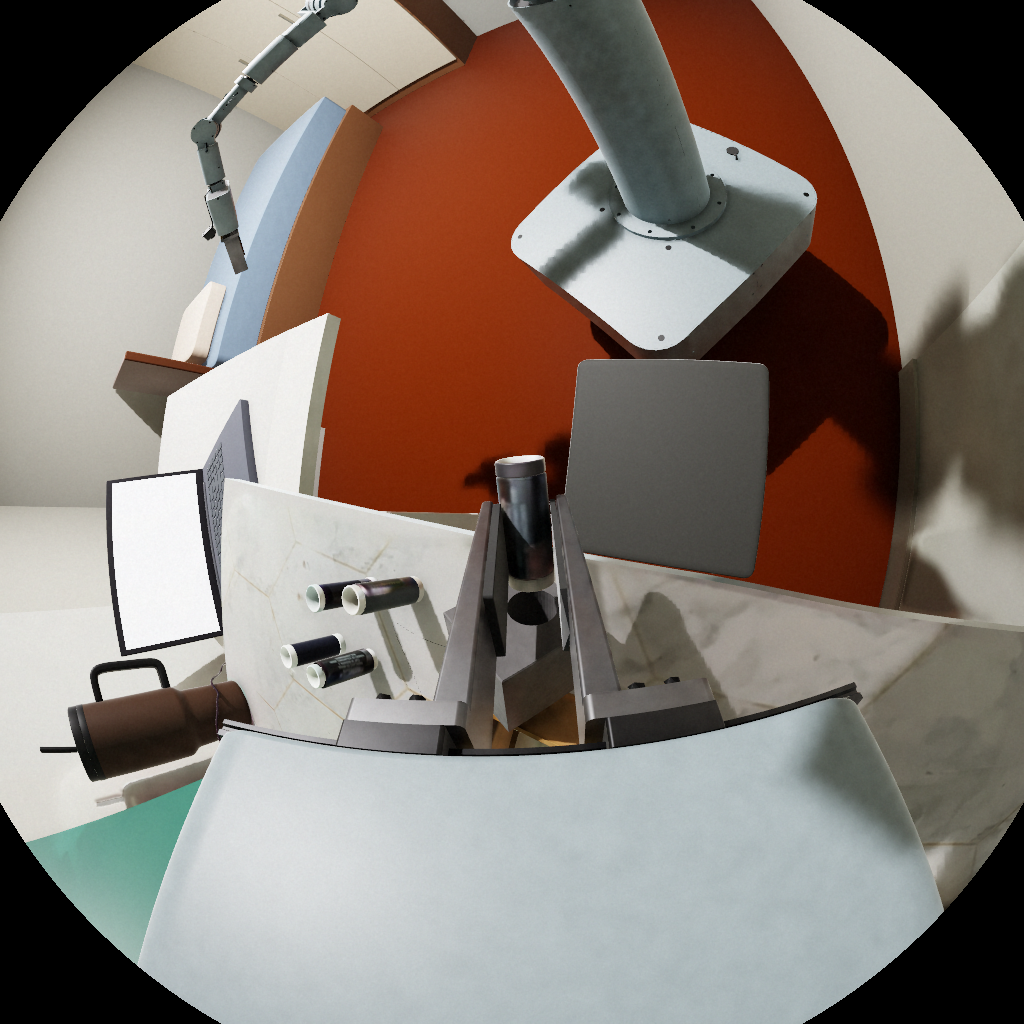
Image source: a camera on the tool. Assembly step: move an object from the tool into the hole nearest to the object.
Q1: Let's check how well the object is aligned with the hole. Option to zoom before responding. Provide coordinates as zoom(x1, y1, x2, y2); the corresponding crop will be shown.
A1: zoom(390, 430, 650, 690)
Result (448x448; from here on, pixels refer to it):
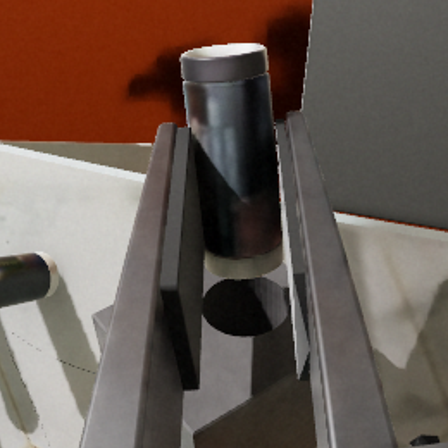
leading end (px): [244, 262]
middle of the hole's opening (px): [245, 304]
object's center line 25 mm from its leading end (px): [234, 164]
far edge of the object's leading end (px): [244, 245]
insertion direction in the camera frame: [0.06, 0.85, 0.52]
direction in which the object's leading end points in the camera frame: [0.11, 0.96, 0.27]
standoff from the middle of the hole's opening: 17.3 mm
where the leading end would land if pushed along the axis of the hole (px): [246, 311]
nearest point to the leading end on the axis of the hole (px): [243, 254]

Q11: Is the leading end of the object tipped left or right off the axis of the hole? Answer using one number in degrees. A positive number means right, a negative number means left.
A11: 3

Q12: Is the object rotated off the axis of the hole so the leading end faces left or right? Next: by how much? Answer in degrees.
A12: right, 3°

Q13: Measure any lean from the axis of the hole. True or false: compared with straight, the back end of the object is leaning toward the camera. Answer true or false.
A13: false

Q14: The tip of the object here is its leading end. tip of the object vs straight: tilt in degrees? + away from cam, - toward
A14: -16°

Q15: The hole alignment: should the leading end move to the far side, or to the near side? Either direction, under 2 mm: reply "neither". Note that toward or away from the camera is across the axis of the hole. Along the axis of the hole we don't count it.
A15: far side

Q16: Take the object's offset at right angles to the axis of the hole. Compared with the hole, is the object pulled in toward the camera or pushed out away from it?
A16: Pulled in
